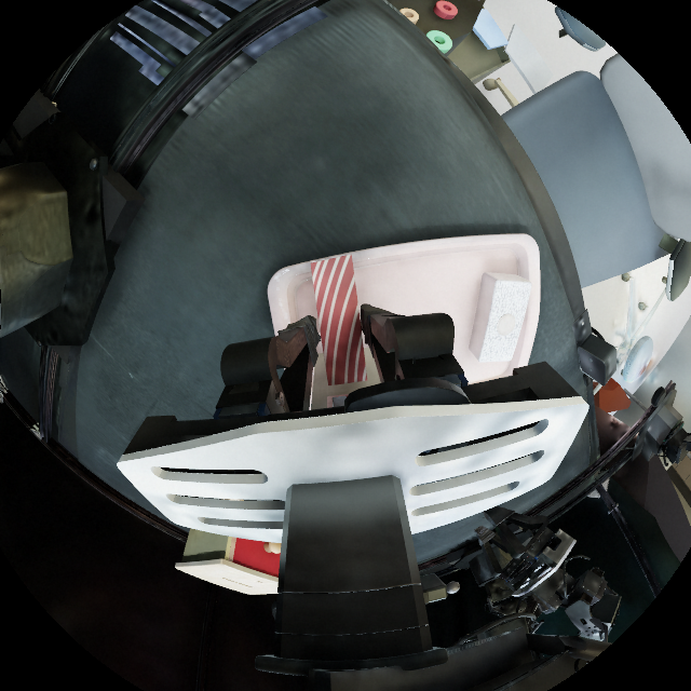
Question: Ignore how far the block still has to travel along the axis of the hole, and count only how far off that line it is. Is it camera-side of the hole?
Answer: No.
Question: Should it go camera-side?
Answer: Yes.
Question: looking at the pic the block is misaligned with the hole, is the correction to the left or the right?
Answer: to the right
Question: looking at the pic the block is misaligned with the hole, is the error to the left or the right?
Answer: to the left
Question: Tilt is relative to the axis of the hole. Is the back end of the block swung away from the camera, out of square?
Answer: Yes
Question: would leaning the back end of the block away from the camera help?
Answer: no
